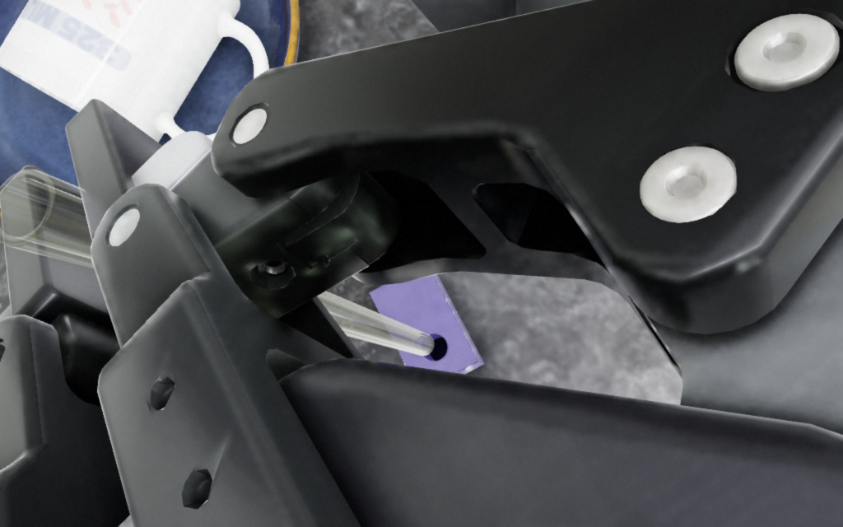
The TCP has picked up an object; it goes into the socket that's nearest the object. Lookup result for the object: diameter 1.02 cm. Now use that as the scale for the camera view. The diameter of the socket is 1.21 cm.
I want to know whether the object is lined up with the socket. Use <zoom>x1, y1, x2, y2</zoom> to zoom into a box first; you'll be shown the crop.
<zoom>370, 290, 470, 390</zoom>
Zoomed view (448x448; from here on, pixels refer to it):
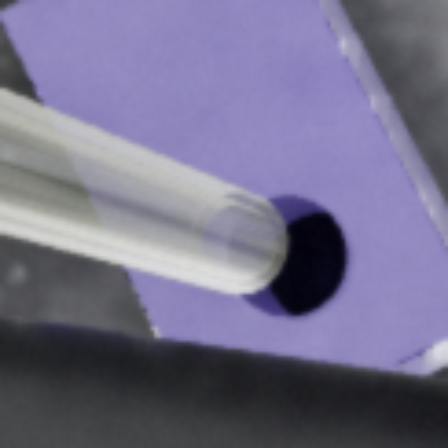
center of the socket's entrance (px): (287, 256)
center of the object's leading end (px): (238, 243)
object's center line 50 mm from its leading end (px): (93, 193)
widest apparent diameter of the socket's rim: 122 px
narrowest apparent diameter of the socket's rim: 119 px
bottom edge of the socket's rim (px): (287, 317)
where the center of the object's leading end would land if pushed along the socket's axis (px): (241, 243)

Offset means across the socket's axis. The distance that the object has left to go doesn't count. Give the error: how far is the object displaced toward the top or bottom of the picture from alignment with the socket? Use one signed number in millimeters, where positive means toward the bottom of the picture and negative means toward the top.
-1.3 mm

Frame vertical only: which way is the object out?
Toward the top

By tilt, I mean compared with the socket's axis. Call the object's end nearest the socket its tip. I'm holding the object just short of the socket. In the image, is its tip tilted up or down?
Down

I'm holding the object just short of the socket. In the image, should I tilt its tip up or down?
Up

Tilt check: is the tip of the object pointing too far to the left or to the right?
right

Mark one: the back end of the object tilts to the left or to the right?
left
